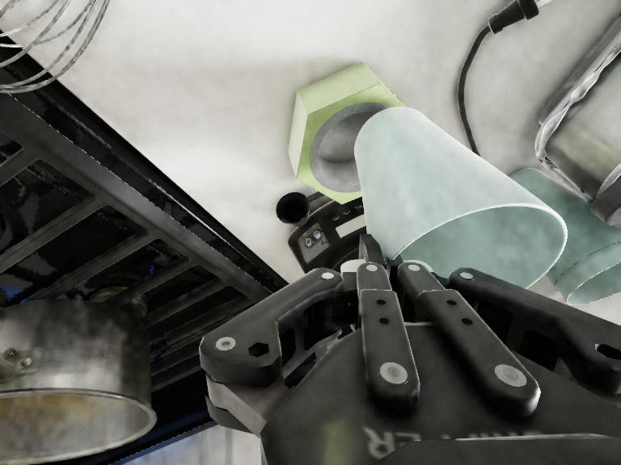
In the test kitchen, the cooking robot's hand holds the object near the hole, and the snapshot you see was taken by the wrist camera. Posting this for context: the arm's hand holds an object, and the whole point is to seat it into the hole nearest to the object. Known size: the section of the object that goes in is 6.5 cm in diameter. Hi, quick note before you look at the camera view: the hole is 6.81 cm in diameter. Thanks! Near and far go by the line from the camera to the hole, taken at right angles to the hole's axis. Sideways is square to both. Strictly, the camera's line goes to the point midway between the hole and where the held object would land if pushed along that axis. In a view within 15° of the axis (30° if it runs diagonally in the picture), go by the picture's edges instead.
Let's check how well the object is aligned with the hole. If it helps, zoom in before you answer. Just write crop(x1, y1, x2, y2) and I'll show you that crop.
crop(240, 0, 530, 290)
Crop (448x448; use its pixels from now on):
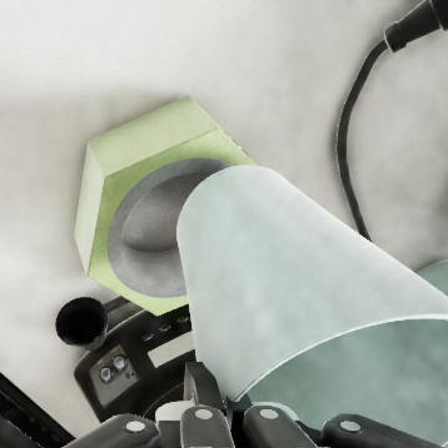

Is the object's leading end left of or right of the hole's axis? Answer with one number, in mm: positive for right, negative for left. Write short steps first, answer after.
Leading end at (232, 219), hole at (183, 235)
Gap along the axis ≈ 11.1 mm
Pushed straight in, it lands at (224, 208)
Its miss has a component of 49.0 px right
Scale that way ≈ 2.02 px/mm
Offset = 49.0 / 2.02 = 24.3 mm
Answer: 24.3

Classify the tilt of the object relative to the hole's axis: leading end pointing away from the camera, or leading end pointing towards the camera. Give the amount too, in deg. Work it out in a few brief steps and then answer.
If it were straight, the object would be seen about 39° from end-on
It's seen about 35° from end-on
Its tail end leans 39 - 35 = 4° towards the camera, so its leading end points away from the camera
Answer: away, 4°

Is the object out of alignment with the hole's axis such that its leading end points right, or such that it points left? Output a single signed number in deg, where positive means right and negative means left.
4
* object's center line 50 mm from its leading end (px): (266, 278)
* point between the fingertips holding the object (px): (204, 387)
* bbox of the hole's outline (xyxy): [120, 173, 245, 288]
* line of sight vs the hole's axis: 38°
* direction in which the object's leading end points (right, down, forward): [-0.11, -0.70, 0.70]
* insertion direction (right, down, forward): [-0.21, -0.70, 0.68]
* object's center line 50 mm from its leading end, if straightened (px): (277, 278)
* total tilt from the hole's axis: 6°
